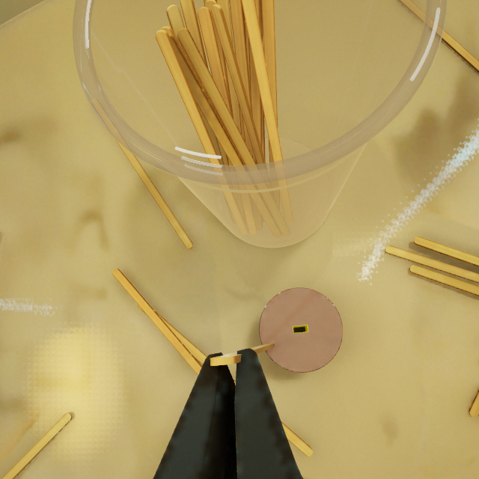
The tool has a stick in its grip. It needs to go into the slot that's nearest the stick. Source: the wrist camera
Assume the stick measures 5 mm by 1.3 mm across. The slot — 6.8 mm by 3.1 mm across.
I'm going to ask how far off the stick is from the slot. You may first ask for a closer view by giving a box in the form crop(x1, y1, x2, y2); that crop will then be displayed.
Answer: crop(200, 300, 330, 430)
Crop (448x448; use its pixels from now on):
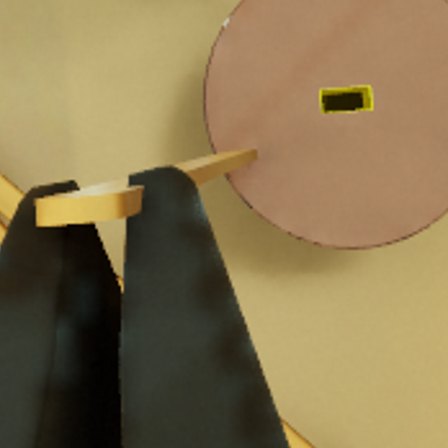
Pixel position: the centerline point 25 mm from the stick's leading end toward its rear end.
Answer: (227, 159)
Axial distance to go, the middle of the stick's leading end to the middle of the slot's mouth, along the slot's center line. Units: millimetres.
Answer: Hard to tell when looking along the axis: probably 0 to 20 mm. A look from the side would settle it.
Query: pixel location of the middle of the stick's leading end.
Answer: (240, 155)
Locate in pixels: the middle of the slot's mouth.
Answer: (346, 99)
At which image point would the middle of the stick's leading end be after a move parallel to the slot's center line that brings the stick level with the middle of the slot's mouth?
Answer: (241, 154)
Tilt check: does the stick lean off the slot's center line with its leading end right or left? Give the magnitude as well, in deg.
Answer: 1 degree right
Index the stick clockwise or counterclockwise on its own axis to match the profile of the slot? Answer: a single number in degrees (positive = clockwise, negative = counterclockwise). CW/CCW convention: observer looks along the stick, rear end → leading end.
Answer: 1
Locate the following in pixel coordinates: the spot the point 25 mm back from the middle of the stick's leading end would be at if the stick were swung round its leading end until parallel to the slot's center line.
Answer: (230, 159)
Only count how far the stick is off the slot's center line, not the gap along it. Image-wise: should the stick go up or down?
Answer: Up
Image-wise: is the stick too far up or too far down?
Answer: Too far down
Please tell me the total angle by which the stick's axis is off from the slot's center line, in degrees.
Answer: 1
